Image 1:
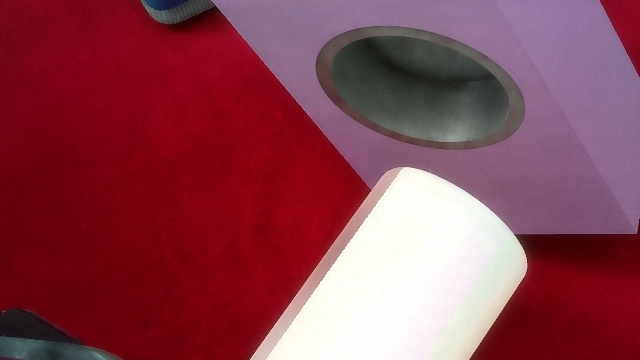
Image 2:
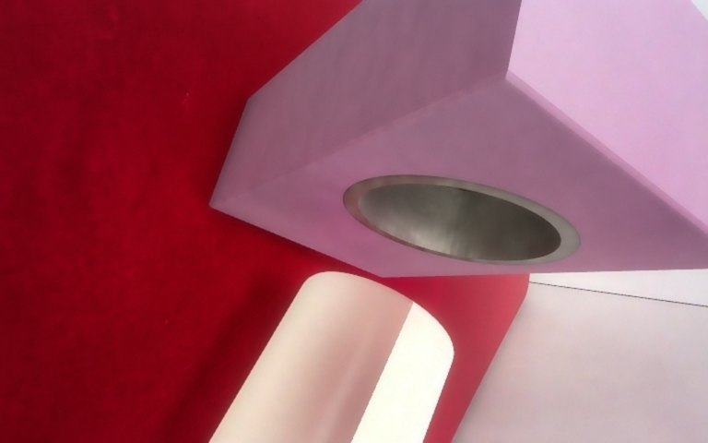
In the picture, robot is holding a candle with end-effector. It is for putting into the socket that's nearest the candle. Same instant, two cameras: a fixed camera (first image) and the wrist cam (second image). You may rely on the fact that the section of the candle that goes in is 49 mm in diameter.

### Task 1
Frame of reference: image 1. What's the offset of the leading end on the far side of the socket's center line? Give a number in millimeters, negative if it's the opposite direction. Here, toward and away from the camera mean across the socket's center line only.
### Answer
23

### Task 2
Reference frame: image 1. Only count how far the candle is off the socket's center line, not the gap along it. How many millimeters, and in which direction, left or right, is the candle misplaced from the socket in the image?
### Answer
19 mm, right

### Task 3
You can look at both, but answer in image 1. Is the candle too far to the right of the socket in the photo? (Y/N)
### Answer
Y

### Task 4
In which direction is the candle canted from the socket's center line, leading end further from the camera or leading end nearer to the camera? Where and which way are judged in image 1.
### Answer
nearer

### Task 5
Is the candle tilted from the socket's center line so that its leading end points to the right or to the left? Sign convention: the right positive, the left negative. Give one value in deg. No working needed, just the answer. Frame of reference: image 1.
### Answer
19

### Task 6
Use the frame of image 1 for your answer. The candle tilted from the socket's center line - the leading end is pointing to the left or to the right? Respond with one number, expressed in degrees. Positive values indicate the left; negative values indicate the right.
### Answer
-19
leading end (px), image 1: (455,221)
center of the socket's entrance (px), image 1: (419,91)
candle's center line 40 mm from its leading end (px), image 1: (378,333)
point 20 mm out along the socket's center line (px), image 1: (402,152)
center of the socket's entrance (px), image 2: (454,227)
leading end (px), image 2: (377,319)
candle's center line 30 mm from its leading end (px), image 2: (331,415)
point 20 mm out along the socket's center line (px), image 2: (438,303)
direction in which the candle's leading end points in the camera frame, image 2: [0.43, -0.74, 0.51]
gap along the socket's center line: 25 mm
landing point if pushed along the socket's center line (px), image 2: (396,242)
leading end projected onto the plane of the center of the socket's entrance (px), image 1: (474,148)
